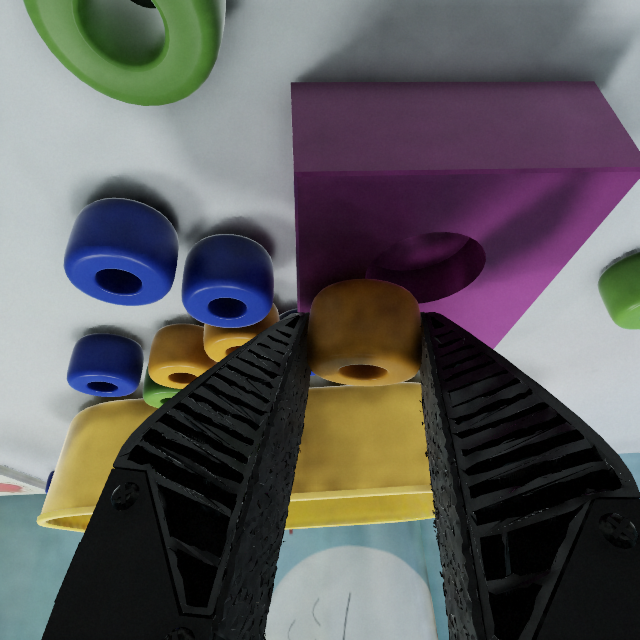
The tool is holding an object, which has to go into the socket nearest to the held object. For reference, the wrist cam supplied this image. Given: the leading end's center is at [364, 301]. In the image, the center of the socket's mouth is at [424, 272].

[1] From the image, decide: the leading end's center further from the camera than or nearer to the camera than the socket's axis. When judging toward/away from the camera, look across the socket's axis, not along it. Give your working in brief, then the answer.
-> Leading end at [364, 301], socket at [424, 272]
Gap along the axis ≈ 2.4 mm
Pushed straight in, it lands at [363, 294]
Its miss has a component of 10.3 px further from the camera
Scale that way ≈ 2.2 px/mm
Offset = 10.3 / 2.2 = 4.7 mm
Answer: Further
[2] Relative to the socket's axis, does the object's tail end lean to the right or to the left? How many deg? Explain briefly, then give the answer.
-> Leading end at [364, 301]
10 mm back along its center line: [363, 337]
If it were straight, that would be at [369, 336]
The difference has a component of 5.8 px to the left
At about 4.05 px/mm, that's 5.8 / 4.05 = 1.4 mm
Its tail end leans asin(1.4 / 10) = 8° that way, so its leading end points to the right
Answer: Left, 8 degrees
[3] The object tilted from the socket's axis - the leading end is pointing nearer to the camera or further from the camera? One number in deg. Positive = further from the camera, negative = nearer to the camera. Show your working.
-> If it were straight, the object would be seen about 58° from end-on
It's seen about 63° from end-on
Its tail end leans 63 - 58 = 5° further from the camera, so its leading end points nearer to the camera
Answer: -5
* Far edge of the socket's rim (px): [426, 302]
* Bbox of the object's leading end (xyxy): [313, 275, 417, 323]
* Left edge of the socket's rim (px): [365, 283]
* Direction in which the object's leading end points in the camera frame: [0.07, -0.91, 0.41]
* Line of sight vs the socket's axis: 56 degrees
